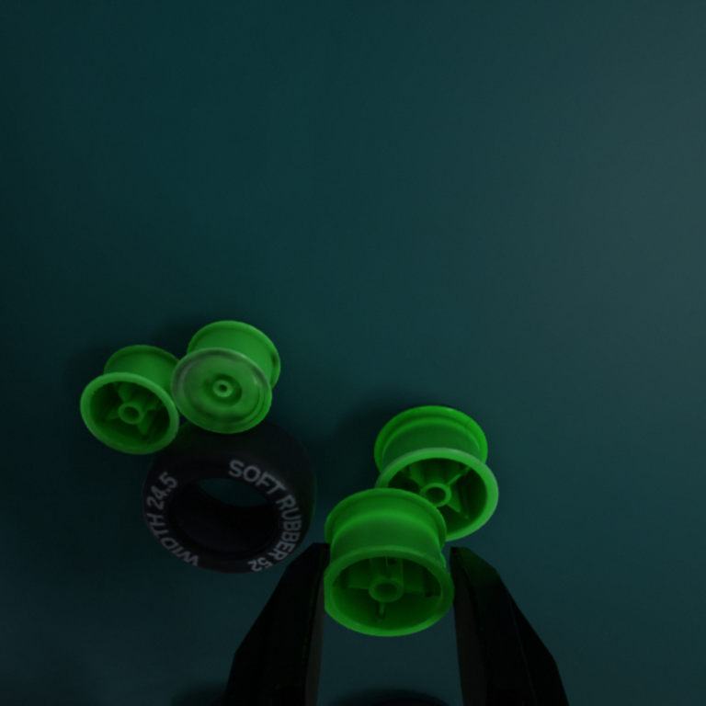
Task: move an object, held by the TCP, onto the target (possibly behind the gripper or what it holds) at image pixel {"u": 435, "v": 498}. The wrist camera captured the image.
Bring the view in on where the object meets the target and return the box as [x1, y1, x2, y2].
[230, 340, 550, 660]
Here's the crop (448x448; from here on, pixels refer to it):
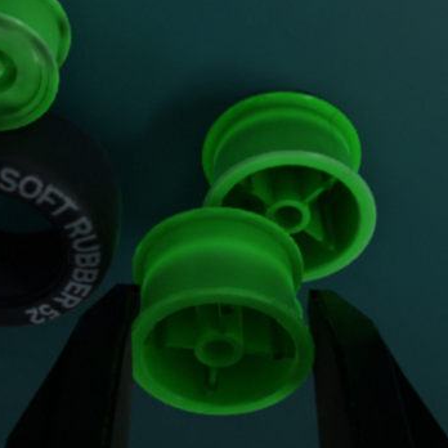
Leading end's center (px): (217, 268)
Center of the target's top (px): (288, 222)
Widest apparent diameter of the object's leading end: 170 px
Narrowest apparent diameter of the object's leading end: 120 px
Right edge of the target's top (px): (377, 218)
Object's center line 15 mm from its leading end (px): (218, 331)
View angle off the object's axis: 47°
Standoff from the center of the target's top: 2 mm
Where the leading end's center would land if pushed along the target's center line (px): (217, 260)
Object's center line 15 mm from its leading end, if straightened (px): (217, 329)
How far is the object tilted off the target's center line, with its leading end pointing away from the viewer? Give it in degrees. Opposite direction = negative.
-2
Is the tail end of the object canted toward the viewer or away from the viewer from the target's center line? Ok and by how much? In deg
2° away
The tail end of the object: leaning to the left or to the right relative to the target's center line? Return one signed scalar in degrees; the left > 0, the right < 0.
0
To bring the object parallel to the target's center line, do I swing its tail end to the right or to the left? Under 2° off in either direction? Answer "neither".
neither
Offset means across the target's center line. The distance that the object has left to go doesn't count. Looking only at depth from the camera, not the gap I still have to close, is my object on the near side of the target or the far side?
It's on the far side.
